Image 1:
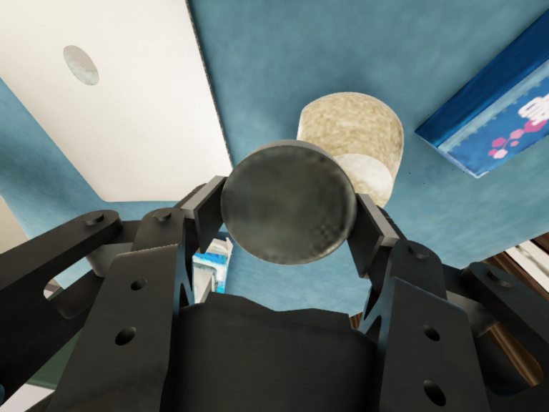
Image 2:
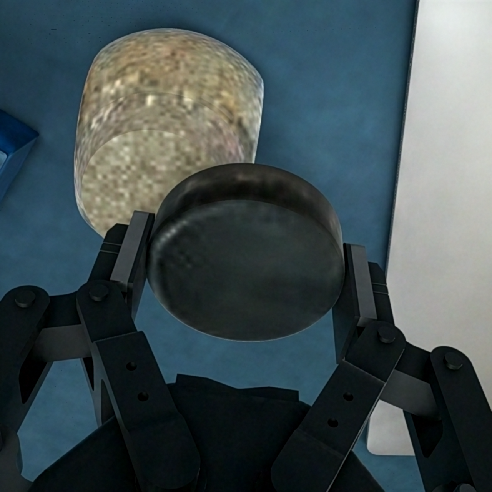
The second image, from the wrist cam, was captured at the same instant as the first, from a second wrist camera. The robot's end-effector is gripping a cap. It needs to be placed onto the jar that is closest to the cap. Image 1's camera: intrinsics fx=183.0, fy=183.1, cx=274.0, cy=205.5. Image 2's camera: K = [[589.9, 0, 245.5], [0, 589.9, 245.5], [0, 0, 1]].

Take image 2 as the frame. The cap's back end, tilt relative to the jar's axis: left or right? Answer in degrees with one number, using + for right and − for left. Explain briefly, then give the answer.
Leading end at [247, 241]
10 mm back along its center line: [245, 260]
If it were straight, that would be at [246, 256]
The difference has a component of 0.4 px left
At about 2.95 px/mm, that's 0.4 / 2.95 = 0.1 mm
Its back end leans asin(0.1 / 10) = 1° that way, so its leading end points right
=> -1
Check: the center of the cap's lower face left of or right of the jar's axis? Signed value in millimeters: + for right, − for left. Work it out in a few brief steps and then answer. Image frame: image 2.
Leading end at [247, 241], jar at [155, 199]
Gap along the axis ≈ 16.5 mm
Pushed straight on, it lands at [248, 218]
Its miss has a component of 94.6 px right
Scale that way ≈ 2.7 px/mm
Offset = 94.6 / 2.7 = 35.0 mm
=> +35.0
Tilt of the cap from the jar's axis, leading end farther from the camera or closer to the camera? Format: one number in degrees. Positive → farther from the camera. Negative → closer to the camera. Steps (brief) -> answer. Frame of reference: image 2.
If it were straight, the cap would be seen about 31° from end-on
It's seen about 41° from end-on
Its back end leans 41 - 31 = 10° farther from the camera, so its leading end points closer to the camera
=> -10
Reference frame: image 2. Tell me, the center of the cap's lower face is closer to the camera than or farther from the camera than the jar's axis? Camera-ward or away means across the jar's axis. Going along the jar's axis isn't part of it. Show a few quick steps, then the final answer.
Image 2: leading end at [247, 241], jar at [155, 199]
Image 1: leading end at [287, 199], jar at [344, 194]
Let g be the gap along the axis, d the offset away from image 2's camera, and s the offset to the right in image 2
s ≈ 35.0 mm
In image 2 it looks 3.5 mm out along the axis: 0.48 g + 0.87 d - 0.15 s = 3.5
In image 1 it looks -5.4 mm out along the axis: 0.58 g - 0.7 d - 0.41 s = -5.4
Solving: g = 16.5 mm, d = 0.9 mm
=> farther
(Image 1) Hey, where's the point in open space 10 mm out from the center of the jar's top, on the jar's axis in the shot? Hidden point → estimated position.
[346, 204]
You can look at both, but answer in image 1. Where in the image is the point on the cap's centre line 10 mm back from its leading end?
[286, 208]
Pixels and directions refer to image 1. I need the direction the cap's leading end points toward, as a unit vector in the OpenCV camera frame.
[0.11, -0.47, 0.88]
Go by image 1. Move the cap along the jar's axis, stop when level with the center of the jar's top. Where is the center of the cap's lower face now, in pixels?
[289, 184]
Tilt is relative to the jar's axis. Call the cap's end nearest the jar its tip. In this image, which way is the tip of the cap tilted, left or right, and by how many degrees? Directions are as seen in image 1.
Left, 4 degrees
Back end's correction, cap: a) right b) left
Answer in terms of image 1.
b
